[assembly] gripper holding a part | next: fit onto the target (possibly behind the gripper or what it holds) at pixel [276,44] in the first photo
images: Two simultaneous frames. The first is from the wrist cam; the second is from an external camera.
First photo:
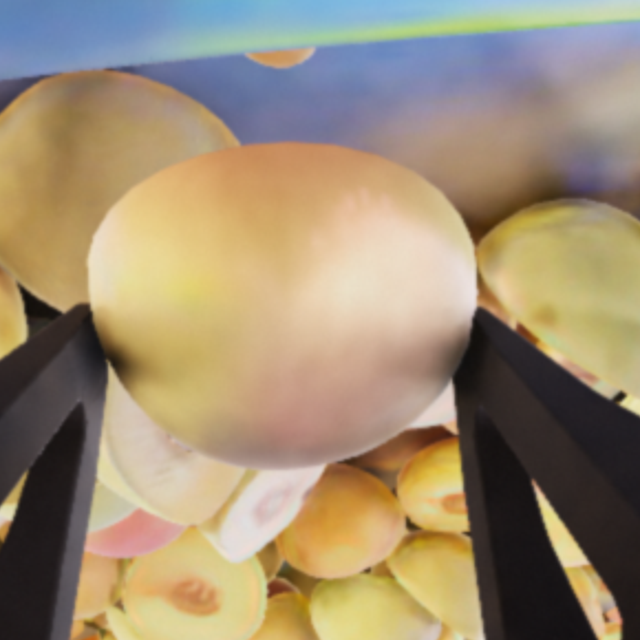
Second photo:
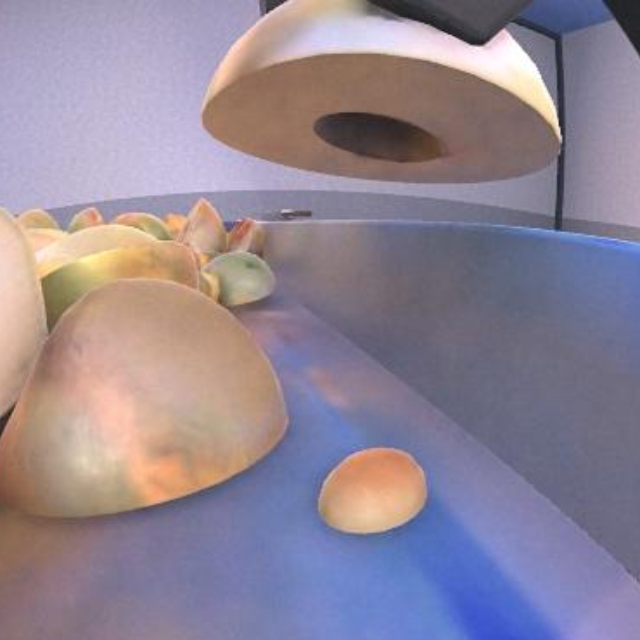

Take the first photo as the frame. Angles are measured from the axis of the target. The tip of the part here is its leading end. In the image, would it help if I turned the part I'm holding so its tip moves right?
No
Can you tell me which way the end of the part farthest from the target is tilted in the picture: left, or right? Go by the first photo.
Left
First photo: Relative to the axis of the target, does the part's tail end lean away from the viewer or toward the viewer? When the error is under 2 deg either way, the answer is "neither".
Toward
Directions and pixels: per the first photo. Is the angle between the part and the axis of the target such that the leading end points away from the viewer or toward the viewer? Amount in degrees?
7 deg away
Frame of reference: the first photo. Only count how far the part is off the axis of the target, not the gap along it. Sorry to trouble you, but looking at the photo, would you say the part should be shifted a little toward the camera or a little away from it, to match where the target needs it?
away
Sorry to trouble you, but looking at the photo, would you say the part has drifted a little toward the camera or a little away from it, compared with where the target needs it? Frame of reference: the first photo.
toward
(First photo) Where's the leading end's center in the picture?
(284, 287)
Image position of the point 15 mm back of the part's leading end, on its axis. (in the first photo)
(284, 374)
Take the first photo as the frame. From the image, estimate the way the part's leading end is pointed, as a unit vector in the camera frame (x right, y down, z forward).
[0.01, -0.64, 0.77]
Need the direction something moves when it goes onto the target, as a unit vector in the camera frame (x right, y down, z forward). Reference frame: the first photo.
[-0.12, -0.72, 0.69]
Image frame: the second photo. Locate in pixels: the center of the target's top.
(378, 457)
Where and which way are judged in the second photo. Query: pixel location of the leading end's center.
(380, 139)
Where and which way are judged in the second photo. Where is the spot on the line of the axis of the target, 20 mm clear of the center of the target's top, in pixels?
(385, 346)
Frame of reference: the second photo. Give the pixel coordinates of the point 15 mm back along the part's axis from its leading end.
(384, 61)
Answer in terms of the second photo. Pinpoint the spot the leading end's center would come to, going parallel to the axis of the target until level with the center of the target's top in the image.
(368, 443)
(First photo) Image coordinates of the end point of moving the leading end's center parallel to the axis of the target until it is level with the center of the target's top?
(247, 46)
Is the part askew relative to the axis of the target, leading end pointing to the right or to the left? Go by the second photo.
Left
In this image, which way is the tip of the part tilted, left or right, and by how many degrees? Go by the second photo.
Left, 3 degrees
